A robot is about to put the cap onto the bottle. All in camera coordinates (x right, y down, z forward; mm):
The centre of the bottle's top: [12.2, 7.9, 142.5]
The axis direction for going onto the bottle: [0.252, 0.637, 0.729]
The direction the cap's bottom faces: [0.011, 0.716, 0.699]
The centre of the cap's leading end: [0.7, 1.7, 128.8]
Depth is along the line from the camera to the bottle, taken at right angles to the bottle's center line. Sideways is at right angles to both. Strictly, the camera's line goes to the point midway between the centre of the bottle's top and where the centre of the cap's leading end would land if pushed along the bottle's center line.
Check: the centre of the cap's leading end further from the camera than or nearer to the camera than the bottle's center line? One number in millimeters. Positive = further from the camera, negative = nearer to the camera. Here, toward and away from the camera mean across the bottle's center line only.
-3

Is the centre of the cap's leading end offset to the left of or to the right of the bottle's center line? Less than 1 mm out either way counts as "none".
Left

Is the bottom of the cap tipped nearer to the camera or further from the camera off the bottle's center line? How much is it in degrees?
Nearer, 1°

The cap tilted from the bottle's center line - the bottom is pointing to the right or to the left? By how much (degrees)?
Left, 15°
